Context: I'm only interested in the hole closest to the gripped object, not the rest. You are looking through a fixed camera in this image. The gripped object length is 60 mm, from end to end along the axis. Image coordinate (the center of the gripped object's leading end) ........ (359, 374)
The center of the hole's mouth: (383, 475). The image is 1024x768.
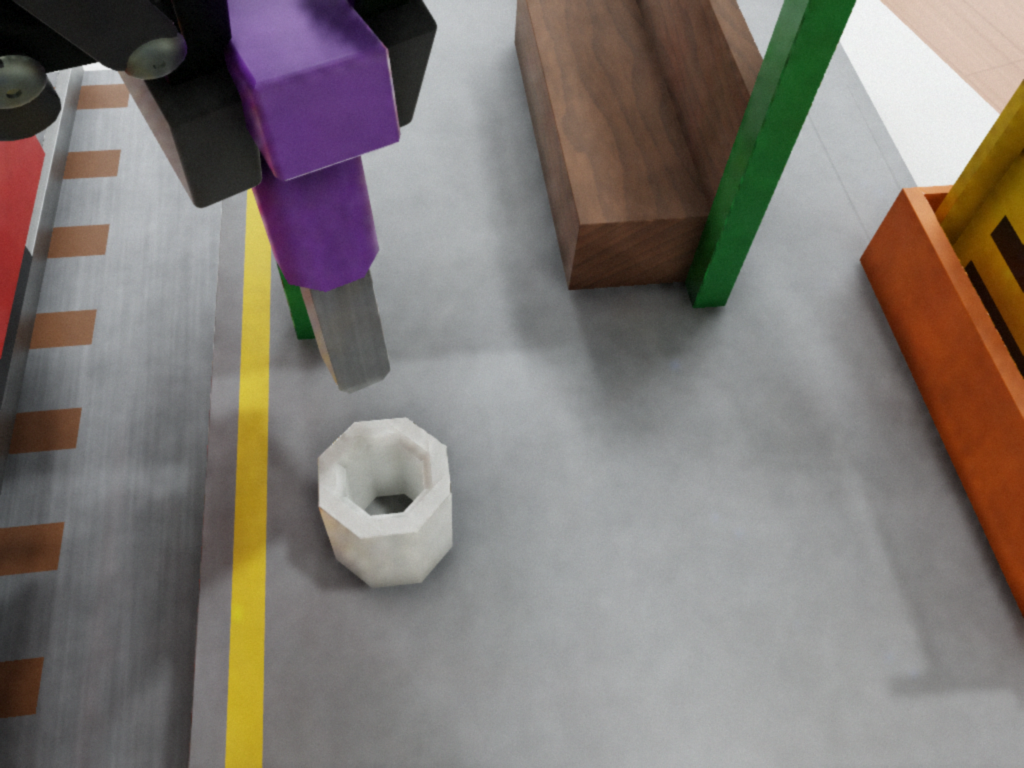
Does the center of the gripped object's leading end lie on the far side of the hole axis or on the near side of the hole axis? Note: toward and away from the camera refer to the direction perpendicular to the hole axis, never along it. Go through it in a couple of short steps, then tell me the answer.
Leading end at (359, 374), hole at (383, 475)
Gap along the axis ≈ 24.4 mm
Pushed straight in, it lands at (373, 451)
Its miss has a component of 25.0 px to the far side
Scale that way ≈ 5.21 px/mm
Offset = 25.0 / 5.21 = 4.8 mm
Answer: far side
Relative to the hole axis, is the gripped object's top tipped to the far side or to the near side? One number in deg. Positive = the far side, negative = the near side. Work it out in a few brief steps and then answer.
Leading end at (359, 374)
50 mm back along its center line: (278, 68)
If it were straight, that would be at (308, 97)
The difference has a component of 34.3 px to the far side
At about 6.58 px/mm, that's 34.3 / 6.58 = 5.2 mm
Its top leans asin(5.2 / 50) = 6° that way, so its leading end points to the near side
Answer: 6
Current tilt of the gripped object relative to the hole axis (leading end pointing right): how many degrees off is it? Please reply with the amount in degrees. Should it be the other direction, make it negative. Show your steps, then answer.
Leading end at (359, 374)
50 mm back along its center line: (278, 68)
If it were straight, that would be at (308, 97)
The difference has a component of 25.9 px left
At about 10.25 px/mm, that's 25.9 / 10.25 = 2.5 mm
Its top leans asin(2.5 / 50) = 3° that way, so its leading end points right
Answer: 3
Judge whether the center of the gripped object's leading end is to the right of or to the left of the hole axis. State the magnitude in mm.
left, 1.1 mm
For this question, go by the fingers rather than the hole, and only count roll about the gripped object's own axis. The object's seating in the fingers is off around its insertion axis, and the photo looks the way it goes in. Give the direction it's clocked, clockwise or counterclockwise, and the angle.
clockwise, 6°
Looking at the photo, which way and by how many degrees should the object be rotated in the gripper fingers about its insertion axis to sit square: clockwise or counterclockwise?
counterclockwise, 6°
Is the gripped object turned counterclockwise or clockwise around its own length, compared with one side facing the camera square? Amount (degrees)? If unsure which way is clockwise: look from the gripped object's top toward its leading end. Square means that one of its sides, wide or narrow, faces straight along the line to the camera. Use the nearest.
counterclockwise, 11°
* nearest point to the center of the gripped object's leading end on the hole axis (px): (371, 400)
